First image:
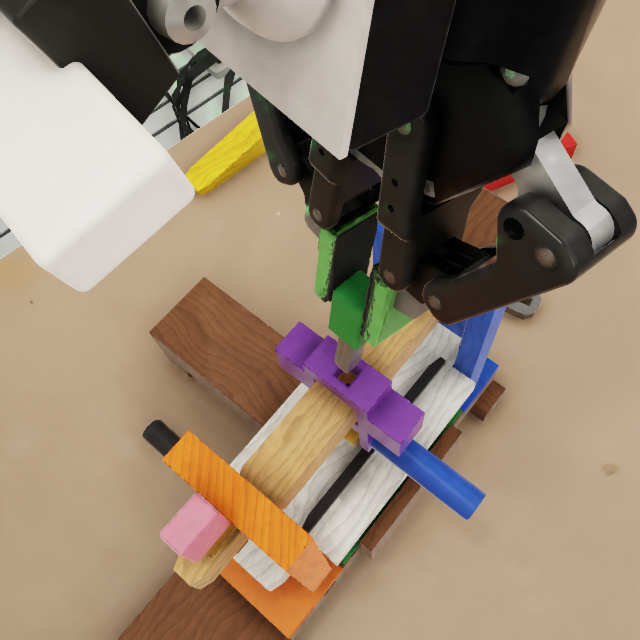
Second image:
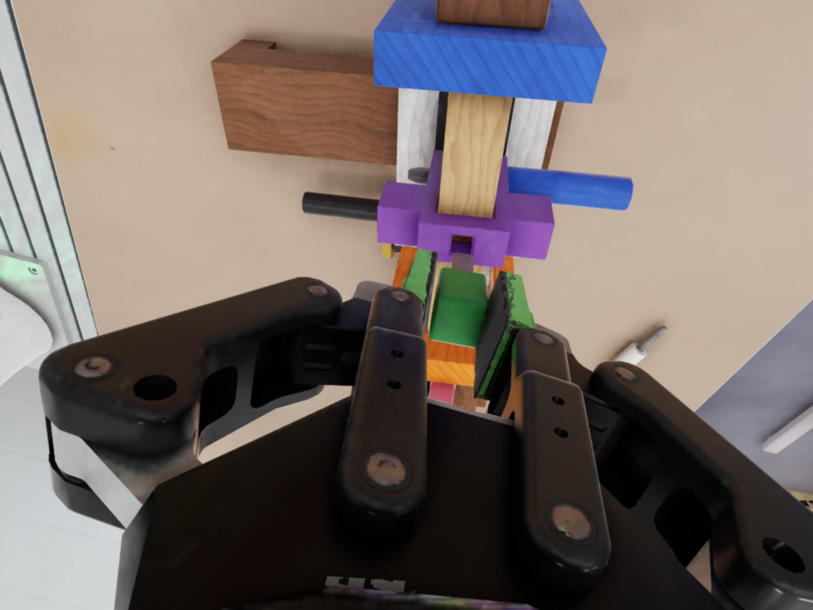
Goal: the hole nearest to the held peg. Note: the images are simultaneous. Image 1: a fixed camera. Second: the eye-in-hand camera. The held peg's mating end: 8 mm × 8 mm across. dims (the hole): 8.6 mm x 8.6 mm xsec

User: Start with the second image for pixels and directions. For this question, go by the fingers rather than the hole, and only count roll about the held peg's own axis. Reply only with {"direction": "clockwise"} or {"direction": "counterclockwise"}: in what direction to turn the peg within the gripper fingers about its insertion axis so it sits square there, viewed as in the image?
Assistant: {"direction": "clockwise"}
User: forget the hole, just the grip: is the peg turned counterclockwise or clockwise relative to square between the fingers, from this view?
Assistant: counterclockwise
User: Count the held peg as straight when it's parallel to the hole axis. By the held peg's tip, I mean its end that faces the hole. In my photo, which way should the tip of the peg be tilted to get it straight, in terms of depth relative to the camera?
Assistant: Toward the camera
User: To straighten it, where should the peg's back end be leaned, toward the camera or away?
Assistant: It should be leaned away from the camera.
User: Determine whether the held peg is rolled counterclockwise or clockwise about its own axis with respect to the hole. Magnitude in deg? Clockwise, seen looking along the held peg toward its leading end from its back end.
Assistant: 4.5 deg clockwise
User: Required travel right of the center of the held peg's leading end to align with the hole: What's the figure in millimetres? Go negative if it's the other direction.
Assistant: -0.5
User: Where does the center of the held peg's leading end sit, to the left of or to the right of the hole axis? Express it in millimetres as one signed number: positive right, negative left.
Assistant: 0.5
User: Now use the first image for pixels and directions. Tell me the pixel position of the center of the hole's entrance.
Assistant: (346, 372)
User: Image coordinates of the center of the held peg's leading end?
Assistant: (346, 367)
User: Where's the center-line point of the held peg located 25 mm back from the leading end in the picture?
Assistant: (353, 333)
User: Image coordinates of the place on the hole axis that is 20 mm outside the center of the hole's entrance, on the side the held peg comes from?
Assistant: (344, 355)
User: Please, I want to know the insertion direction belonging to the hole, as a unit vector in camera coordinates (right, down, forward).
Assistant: [0.07, 0.43, 0.90]
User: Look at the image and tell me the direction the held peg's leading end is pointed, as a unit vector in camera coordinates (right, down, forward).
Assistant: [-0.08, 0.59, 0.81]
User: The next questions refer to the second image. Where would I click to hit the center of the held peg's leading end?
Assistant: (461, 259)
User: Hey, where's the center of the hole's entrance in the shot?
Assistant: (461, 246)
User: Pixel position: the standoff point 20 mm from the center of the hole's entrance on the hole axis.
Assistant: (458, 276)
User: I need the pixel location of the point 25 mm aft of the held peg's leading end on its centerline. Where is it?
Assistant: (459, 286)
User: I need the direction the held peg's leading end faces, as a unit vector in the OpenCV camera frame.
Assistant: [0.12, -0.46, 0.88]
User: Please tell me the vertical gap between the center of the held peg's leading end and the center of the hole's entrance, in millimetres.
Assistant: 8.3
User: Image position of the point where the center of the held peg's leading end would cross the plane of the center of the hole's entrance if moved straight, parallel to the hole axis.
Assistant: (462, 247)
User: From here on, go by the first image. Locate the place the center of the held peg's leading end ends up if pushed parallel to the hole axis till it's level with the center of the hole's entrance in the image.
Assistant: (346, 374)
